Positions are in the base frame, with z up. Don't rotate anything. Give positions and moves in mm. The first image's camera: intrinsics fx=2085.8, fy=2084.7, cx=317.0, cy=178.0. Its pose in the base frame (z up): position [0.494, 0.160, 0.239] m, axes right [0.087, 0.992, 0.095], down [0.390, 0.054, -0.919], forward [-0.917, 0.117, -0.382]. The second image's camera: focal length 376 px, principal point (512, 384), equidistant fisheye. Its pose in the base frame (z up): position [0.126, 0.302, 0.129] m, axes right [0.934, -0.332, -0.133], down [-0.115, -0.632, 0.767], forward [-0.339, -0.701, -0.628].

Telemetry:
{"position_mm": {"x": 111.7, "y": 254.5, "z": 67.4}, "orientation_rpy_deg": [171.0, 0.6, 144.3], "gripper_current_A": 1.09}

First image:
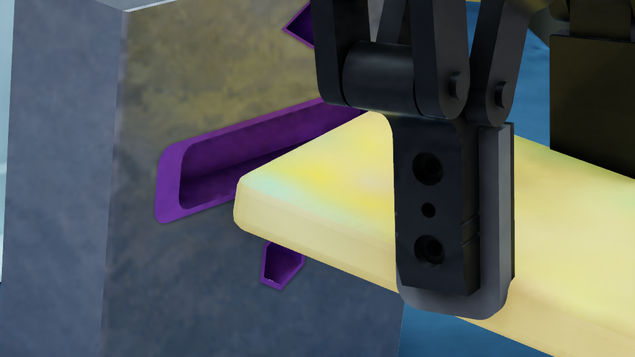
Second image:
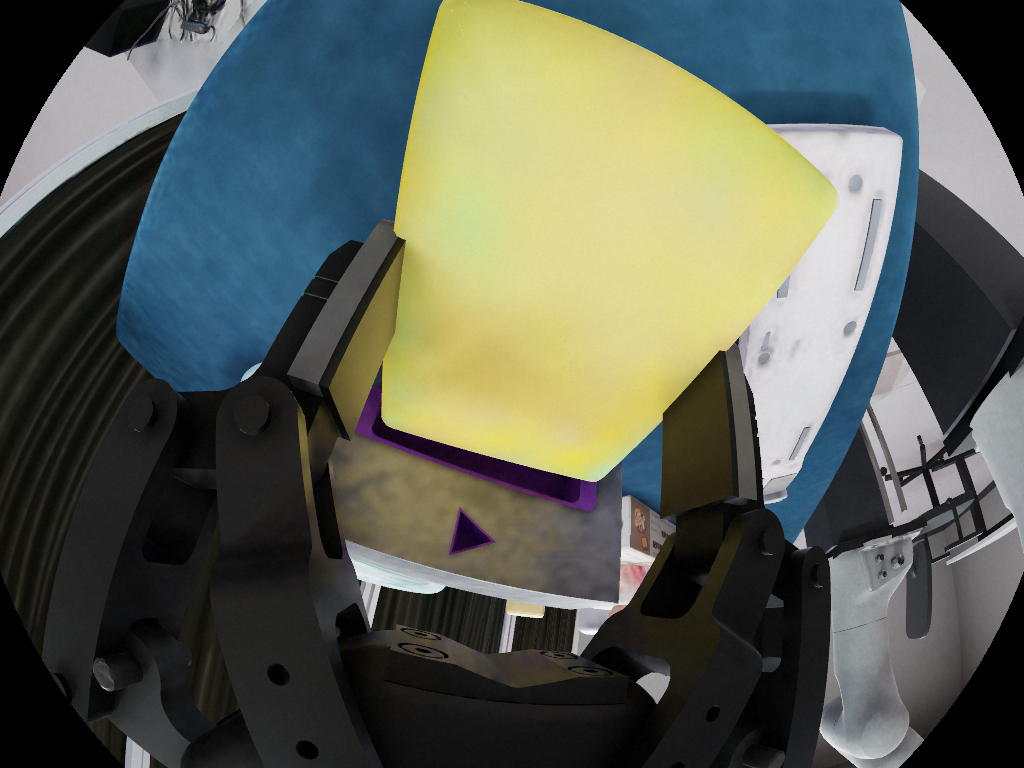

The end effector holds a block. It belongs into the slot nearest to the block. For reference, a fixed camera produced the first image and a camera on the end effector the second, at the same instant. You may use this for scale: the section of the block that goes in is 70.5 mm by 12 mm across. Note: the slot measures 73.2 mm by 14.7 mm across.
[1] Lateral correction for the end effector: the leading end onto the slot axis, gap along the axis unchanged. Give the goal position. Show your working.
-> Now at {"x": 111.7, "y": 254.5, "z": 67.4}
Move by {"x": -0.4, "y": 0.4, "z": 0.7}
x: 111.7 - 0.4 = 111.3
y: 254.5 + 0.4 = 254.9
z: 67.4 + 0.7 = 68.1
So: {"x": 111.3, "y": 254.9, "z": 68.1}
